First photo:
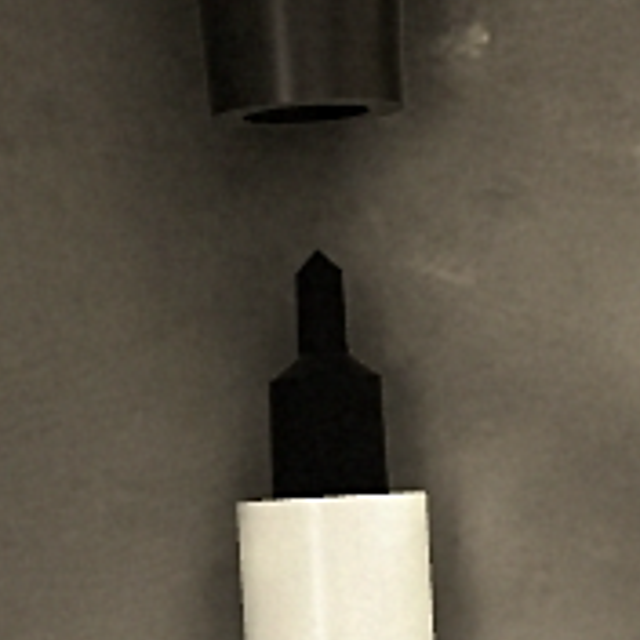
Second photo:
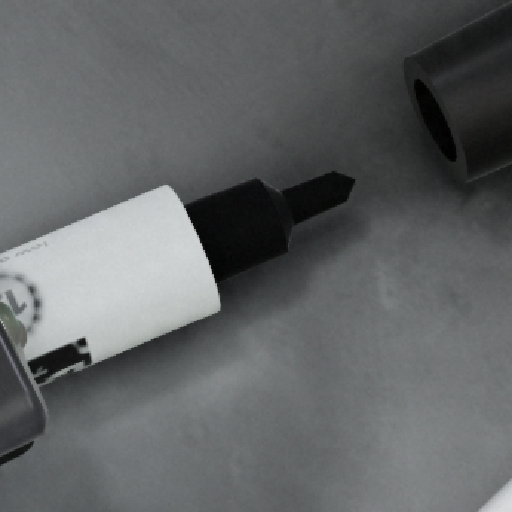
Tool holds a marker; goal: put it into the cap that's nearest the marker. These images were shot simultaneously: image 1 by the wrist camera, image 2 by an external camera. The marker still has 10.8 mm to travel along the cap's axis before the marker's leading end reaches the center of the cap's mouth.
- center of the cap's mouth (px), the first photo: [307, 114]
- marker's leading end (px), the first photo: [317, 248]
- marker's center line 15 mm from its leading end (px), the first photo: [327, 426]
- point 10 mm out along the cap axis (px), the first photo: [316, 235]
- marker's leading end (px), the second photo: [355, 179]
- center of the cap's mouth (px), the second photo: [435, 120]
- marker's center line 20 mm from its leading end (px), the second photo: [199, 244]
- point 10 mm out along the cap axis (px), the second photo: [358, 157]
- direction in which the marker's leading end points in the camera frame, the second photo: [0.90, -0.39, 0.17]
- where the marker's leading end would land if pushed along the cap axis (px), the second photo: [437, 140]
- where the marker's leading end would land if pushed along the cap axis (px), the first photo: [308, 120]
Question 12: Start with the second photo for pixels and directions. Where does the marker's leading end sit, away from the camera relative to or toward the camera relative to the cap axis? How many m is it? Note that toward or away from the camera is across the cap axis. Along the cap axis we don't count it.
0.0033 m away
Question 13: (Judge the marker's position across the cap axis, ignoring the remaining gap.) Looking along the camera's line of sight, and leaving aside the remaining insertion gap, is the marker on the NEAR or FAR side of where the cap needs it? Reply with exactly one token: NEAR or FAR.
FAR
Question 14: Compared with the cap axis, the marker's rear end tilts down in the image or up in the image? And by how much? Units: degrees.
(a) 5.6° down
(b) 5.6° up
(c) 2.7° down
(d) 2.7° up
d
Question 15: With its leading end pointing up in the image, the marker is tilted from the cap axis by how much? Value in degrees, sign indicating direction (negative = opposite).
-2.7
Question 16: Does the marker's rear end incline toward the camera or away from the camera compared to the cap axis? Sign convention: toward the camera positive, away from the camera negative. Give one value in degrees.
2.2
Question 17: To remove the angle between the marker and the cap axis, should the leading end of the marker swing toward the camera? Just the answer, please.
yes
